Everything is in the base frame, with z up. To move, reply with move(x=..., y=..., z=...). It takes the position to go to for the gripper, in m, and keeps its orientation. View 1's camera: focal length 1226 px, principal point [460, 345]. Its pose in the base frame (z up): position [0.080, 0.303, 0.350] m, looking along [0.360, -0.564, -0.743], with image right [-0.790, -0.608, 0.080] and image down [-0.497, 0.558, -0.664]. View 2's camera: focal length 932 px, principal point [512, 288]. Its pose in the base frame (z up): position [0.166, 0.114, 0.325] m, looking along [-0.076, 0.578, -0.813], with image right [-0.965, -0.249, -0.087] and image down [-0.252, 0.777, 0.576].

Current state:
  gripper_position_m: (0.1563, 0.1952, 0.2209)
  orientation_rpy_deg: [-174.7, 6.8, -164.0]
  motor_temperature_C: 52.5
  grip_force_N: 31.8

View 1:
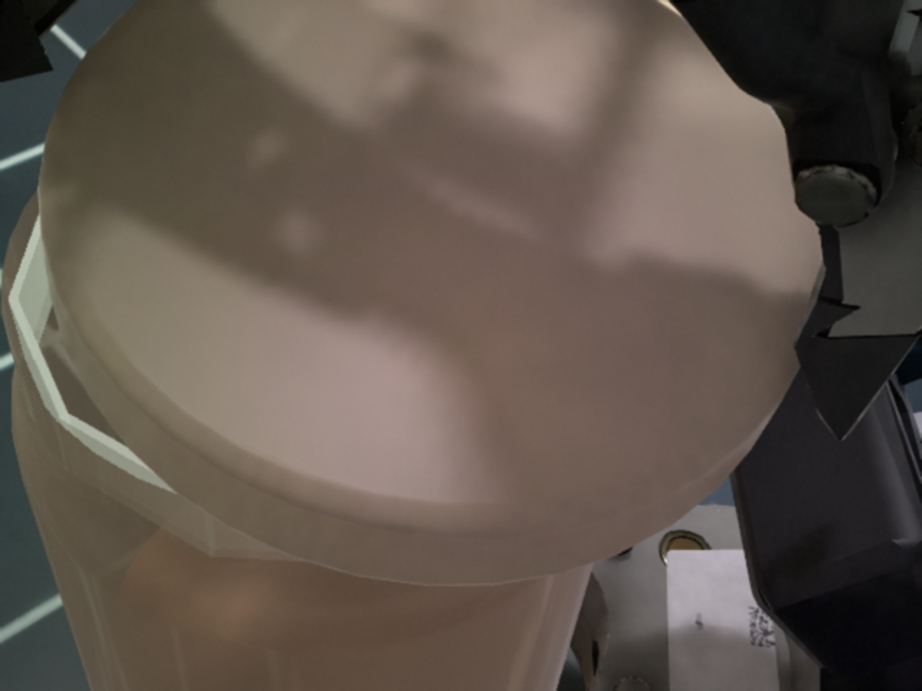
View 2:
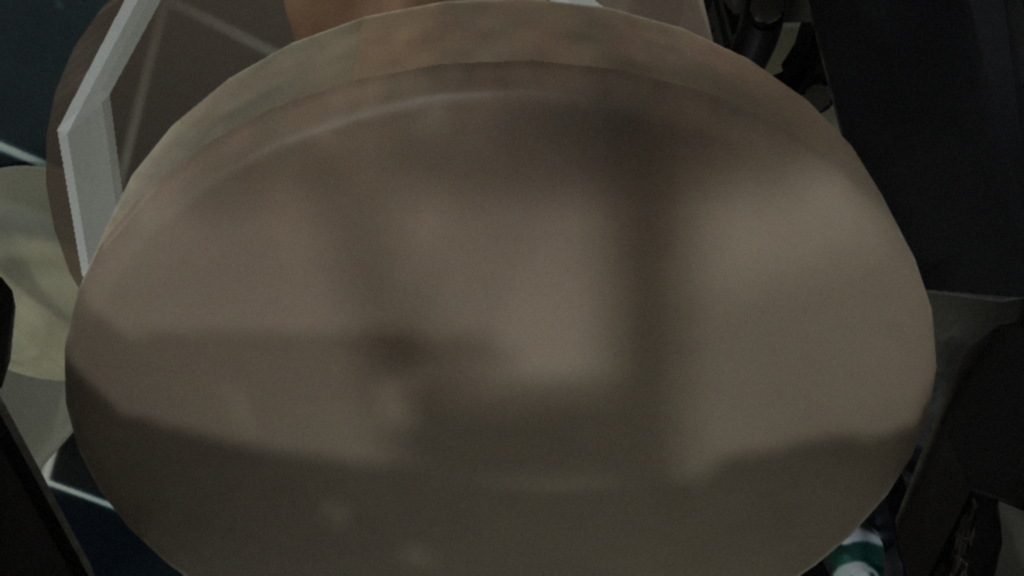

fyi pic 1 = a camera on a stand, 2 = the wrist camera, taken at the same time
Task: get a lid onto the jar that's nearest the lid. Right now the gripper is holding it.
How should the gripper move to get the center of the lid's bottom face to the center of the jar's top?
move(x=0.1761, y=0.1949, z=0.2050)
